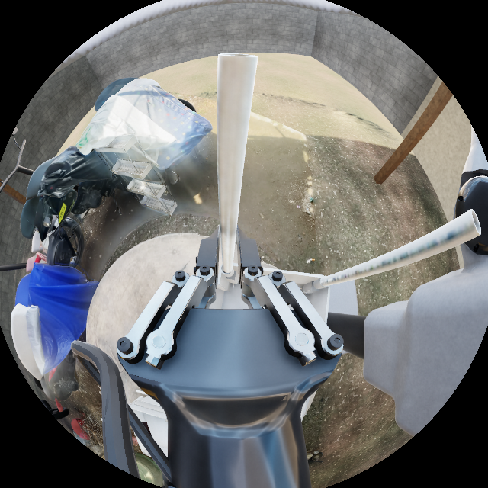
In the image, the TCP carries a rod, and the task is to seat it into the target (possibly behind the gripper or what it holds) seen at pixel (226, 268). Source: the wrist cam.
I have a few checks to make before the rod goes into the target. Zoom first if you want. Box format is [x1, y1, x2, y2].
[180, 220, 280, 320]
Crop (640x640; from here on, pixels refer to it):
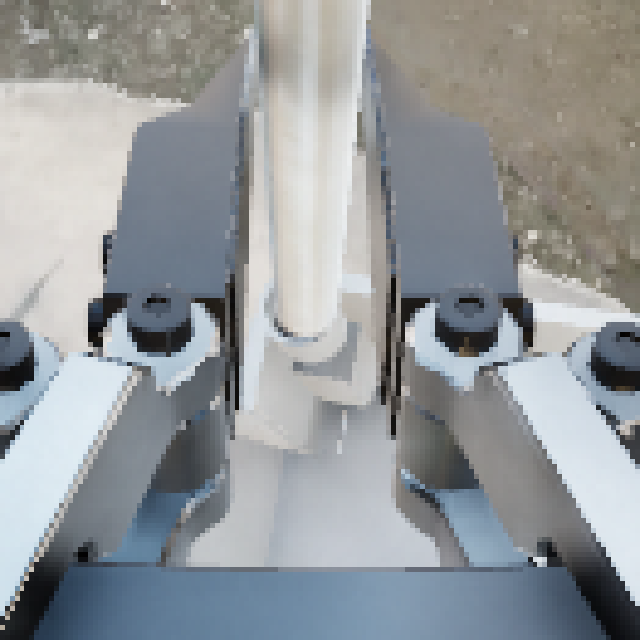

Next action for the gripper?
Tilt the rod's upper end 7 degrees to the left and 8 degrees toward the bottom of the picture, pivoting on its leading end. Shift the rod 2.7 mm to the left. Then push it straight in.

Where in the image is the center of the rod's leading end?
(305, 306)

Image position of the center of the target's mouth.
(296, 307)

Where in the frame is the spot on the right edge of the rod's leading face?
(336, 308)

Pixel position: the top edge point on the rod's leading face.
(306, 277)

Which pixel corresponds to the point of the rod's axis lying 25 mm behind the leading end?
(305, 271)

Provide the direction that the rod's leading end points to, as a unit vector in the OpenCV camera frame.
[-0.09, 0.42, 0.90]

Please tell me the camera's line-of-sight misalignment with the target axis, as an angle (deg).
12

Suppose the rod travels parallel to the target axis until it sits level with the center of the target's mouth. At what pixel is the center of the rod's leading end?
(307, 309)

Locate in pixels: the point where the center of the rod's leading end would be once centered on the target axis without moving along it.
(293, 304)
